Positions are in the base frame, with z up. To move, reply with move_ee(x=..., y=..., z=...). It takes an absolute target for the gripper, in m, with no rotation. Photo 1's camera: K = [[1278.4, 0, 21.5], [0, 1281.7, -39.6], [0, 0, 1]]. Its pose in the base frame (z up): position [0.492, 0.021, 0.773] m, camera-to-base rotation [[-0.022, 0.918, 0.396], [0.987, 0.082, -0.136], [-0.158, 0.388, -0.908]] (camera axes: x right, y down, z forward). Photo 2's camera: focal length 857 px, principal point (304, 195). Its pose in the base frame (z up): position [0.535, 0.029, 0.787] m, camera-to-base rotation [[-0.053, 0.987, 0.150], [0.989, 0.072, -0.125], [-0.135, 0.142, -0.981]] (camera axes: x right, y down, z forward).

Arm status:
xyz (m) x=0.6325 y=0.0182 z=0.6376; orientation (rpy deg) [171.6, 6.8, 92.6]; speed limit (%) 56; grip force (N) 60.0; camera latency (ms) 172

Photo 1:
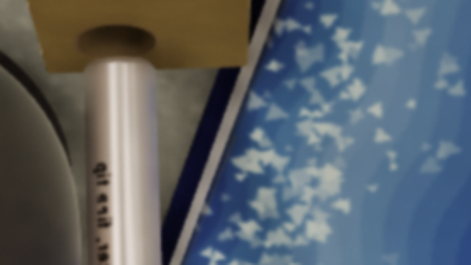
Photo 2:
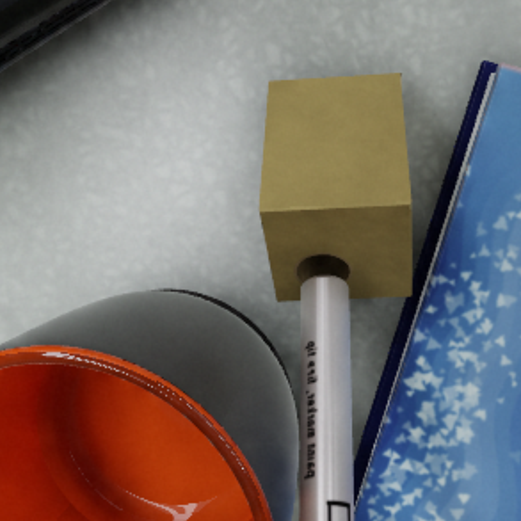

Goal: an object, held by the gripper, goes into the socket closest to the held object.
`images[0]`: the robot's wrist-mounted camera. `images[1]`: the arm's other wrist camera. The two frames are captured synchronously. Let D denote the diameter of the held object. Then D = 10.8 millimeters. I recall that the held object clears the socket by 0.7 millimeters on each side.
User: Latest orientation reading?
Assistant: [171.6, 6.8, 92.6]
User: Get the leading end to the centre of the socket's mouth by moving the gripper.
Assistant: move_ee(x=0.6302, y=0.0174, z=0.6351)
